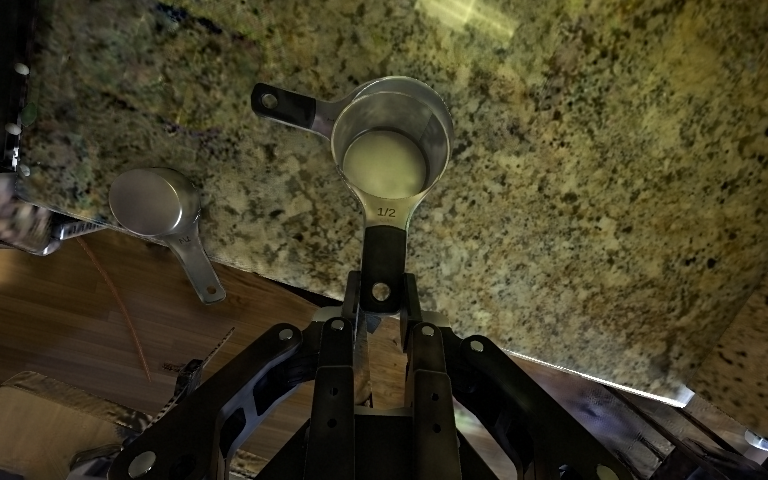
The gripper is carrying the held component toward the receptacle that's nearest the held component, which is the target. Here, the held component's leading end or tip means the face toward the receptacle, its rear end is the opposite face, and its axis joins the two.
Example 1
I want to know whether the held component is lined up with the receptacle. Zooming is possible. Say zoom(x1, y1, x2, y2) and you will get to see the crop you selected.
zoom(210, 10, 520, 320)
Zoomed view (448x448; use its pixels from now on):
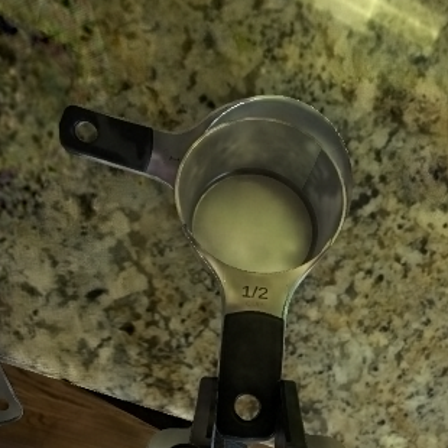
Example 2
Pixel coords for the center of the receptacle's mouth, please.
(271, 188)
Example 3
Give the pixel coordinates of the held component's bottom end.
(253, 229)
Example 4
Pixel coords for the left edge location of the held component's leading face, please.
(188, 229)
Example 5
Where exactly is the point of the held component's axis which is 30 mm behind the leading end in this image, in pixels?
(260, 199)
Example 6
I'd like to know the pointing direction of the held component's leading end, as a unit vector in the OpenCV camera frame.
[-0.10, 0.19, 0.98]
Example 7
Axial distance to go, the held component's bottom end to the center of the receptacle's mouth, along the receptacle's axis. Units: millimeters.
Can't tell exactly when looking along the axis: about 2 to 26 mm. A side view would settle it.
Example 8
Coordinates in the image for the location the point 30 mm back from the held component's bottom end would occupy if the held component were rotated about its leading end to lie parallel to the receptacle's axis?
(261, 230)
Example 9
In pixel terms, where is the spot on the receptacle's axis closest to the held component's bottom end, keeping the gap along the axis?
(275, 185)
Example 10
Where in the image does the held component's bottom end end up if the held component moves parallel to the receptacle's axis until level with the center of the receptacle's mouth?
(250, 228)
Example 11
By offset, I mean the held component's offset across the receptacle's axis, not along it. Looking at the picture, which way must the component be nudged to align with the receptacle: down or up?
Up
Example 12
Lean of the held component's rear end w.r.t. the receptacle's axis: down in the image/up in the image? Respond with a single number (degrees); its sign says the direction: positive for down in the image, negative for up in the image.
-25
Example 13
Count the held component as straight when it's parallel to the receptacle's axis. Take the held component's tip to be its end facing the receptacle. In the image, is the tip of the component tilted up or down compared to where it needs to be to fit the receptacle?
down
